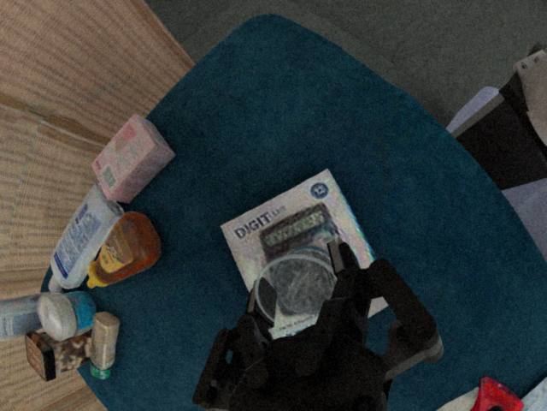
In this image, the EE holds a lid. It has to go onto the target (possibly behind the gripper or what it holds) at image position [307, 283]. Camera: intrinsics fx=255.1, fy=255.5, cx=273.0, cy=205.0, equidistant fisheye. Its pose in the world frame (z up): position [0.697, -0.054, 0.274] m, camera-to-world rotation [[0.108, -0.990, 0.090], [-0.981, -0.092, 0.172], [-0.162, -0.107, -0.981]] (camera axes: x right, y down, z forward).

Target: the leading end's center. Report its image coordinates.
(299, 290)

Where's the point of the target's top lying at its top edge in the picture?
(307, 247)

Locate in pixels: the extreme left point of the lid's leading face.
(257, 288)

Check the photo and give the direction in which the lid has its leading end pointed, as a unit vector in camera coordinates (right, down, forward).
[0.21, -0.20, 0.96]

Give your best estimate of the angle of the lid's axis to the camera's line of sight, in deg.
31 degrees

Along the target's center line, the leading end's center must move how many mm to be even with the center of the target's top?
Unclear from nearly end-on: probably 25 to 47 mm. A look from the side would settle it.

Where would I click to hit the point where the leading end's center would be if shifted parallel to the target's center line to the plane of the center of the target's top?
(302, 282)

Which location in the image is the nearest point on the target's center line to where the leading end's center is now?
(305, 292)

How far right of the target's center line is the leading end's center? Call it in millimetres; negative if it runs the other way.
-3.9

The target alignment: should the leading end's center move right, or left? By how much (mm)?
right, 3.9 mm

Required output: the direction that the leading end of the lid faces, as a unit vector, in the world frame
[0.30, -0.03, -0.95]

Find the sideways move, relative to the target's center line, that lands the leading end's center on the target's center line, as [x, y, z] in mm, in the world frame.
[-0.6, -4.0, 0.0]

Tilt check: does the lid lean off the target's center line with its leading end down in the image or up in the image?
up

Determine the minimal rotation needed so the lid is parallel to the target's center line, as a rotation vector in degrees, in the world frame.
[2, 18, 0]
